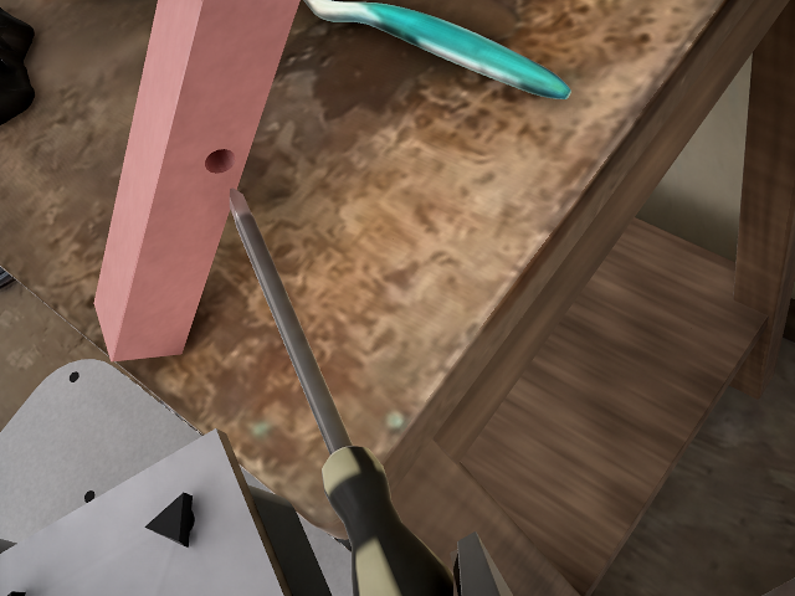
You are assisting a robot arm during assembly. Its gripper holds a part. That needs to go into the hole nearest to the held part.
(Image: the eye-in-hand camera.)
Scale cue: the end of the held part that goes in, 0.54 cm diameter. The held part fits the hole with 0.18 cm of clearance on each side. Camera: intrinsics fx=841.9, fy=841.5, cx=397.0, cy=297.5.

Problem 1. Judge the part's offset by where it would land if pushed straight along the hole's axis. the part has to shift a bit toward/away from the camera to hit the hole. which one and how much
toward, 3.2 mm
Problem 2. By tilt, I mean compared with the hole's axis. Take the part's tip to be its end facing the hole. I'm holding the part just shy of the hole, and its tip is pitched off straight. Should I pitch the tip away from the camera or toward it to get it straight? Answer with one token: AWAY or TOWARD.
TOWARD
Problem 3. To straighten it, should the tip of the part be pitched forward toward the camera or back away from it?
The tip should be pitched forward toward the camera.
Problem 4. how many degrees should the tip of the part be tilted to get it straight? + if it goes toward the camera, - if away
+5°
